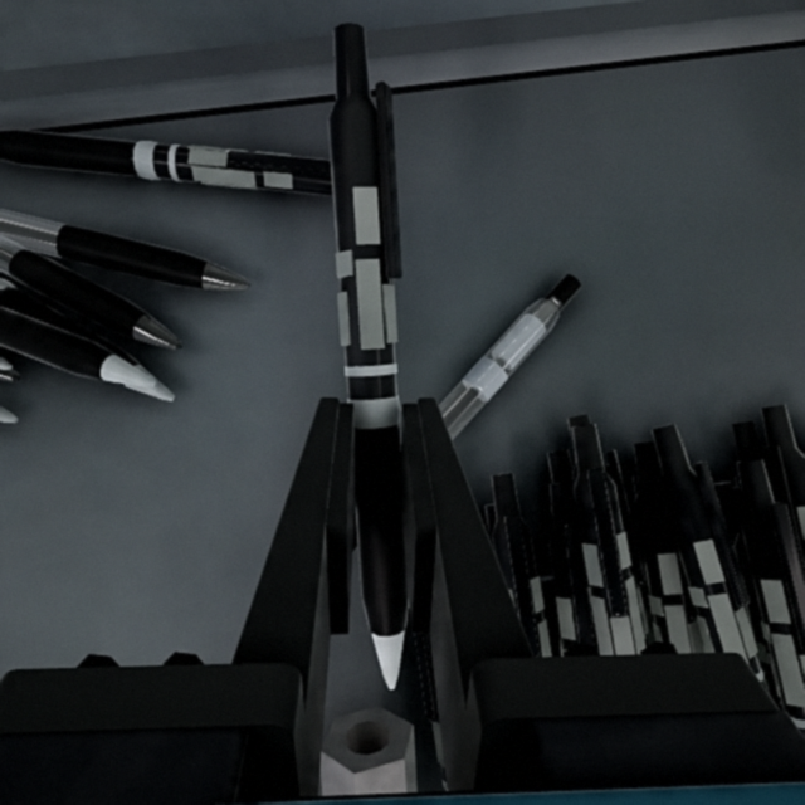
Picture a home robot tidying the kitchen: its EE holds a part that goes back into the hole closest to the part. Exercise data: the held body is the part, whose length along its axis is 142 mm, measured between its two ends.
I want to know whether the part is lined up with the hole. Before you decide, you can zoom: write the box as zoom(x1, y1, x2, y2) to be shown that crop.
zoom(130, 405, 530, 805)
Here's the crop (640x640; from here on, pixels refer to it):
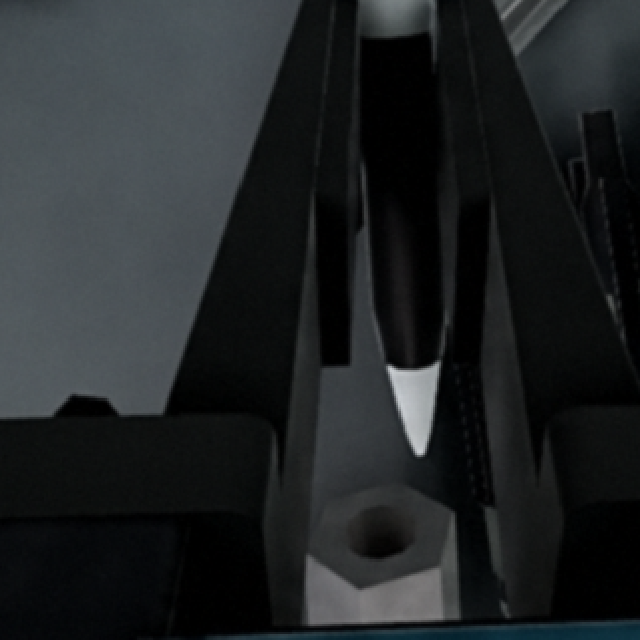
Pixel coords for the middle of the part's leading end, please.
(419, 452)
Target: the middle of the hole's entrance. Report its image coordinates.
(381, 531)
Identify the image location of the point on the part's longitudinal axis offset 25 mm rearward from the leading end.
(408, 288)
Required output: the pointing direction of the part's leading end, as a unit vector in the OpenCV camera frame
[0.06, 0.99, 0.12]
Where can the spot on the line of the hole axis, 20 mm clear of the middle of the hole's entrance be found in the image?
(373, 410)
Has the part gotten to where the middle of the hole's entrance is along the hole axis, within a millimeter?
no
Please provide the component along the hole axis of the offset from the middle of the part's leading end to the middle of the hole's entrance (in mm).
17.2
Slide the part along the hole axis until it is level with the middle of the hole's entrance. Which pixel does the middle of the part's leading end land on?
(425, 561)
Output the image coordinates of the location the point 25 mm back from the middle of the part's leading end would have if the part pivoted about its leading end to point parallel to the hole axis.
(410, 287)
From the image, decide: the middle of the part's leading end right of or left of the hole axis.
right
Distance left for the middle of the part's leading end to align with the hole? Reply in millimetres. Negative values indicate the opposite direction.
6.4
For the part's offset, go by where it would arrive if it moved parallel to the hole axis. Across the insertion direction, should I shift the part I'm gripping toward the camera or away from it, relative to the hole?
I should shift it away from the camera.
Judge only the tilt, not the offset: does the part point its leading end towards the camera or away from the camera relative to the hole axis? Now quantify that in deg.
0°
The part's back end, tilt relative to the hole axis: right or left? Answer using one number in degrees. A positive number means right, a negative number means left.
-1
